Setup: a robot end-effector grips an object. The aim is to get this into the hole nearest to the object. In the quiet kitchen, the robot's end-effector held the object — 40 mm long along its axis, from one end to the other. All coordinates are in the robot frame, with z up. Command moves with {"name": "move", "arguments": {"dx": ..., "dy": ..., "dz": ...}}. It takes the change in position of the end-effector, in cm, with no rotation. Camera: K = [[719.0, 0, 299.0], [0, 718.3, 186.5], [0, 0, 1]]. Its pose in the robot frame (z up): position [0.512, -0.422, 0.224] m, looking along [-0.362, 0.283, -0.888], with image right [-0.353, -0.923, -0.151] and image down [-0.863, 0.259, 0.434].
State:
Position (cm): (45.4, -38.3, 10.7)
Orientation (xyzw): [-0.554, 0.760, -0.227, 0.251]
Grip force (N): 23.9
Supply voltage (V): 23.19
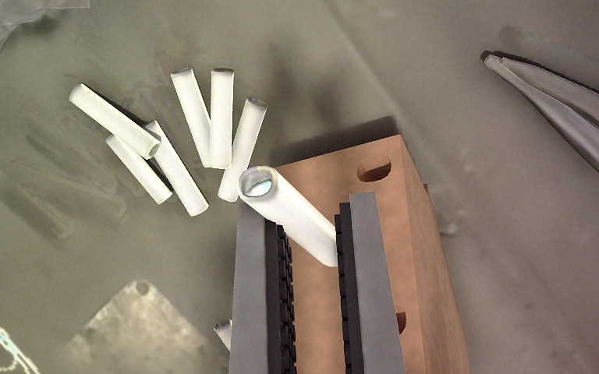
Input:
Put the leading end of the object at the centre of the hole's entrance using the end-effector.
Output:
{"name": "move", "arguments": {"dx": -3.4, "dy": 0.1, "dz": -2.1}}
